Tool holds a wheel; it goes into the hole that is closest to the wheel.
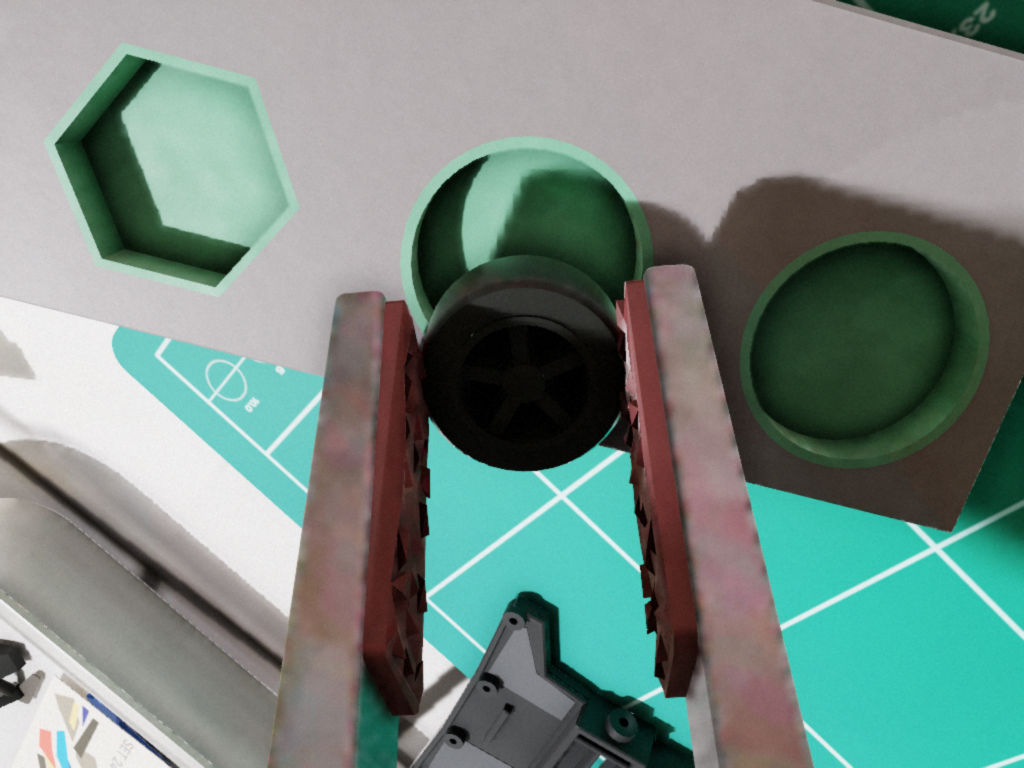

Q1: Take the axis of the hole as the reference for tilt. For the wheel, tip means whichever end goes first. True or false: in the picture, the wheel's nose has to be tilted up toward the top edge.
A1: False

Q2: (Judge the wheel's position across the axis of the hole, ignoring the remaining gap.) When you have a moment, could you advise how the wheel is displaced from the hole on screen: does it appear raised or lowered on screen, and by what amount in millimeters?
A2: Lowered, 9 mm

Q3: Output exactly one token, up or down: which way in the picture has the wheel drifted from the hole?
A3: down

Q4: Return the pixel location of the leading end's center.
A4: (524, 346)

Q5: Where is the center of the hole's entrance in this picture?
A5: (526, 267)

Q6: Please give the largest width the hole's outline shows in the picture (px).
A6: 232 px

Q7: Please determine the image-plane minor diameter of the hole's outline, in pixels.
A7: 227 px

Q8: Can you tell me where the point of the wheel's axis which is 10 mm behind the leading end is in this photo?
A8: (524, 380)

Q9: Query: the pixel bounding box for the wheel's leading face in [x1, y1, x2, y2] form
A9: [427, 251, 623, 433]

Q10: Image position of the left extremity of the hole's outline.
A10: (410, 266)

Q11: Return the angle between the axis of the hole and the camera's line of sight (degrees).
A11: 10.9°

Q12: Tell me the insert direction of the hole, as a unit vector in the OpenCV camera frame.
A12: [0.02, -0.31, 0.95]

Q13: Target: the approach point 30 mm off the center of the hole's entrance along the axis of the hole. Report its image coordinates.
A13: (526, 328)

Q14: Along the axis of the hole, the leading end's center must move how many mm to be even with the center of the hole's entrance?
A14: Can't tell exactly when looking along the axis: about 0 to 9 mm. A look from the side would help.

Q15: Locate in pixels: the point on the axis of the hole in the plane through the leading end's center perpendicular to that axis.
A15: (526, 271)

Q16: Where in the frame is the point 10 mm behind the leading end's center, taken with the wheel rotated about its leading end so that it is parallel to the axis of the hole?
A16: (524, 370)

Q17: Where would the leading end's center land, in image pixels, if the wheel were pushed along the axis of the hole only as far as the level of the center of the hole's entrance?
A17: (525, 340)

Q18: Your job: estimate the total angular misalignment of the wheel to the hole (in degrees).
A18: 6.8°
